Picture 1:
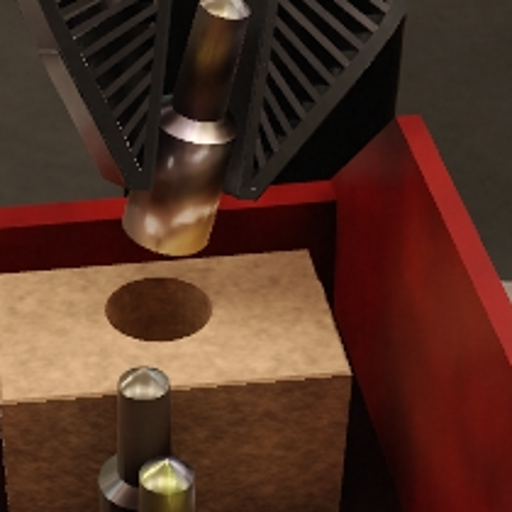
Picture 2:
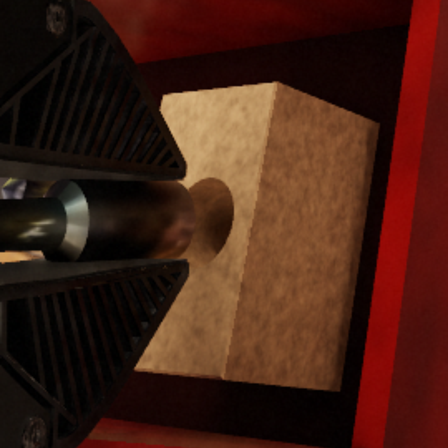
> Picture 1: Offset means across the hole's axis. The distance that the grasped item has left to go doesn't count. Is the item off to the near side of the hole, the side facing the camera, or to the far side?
far
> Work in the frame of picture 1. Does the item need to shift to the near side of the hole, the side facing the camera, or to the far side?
near
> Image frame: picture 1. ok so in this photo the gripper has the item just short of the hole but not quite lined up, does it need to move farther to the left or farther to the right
farther to the left
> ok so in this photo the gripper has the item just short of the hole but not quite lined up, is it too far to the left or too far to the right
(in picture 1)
too far to the right
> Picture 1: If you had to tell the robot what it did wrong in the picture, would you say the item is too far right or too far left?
I'd say it's too far right.
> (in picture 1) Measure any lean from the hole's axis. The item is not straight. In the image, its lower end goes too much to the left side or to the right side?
left
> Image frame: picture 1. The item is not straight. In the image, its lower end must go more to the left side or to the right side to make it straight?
right
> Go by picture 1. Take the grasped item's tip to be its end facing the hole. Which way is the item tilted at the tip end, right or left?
Left
